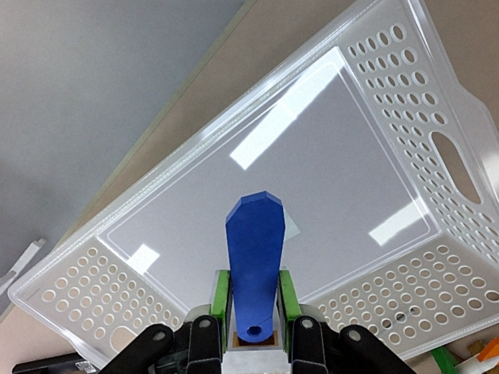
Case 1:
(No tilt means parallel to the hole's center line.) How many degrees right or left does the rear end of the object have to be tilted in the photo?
4.5° left.

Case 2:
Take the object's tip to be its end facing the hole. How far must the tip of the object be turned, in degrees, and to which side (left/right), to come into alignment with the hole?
4.5 degrees, right

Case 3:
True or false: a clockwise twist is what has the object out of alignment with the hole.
False

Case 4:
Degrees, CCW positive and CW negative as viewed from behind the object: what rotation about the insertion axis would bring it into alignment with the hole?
-3.4°

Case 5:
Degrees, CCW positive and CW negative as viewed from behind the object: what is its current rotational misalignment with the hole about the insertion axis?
3.4°

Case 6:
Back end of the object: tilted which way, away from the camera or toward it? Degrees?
Toward the camera, 3.4°

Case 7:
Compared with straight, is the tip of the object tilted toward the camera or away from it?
The tip is tilted 3.4° away from the camera.
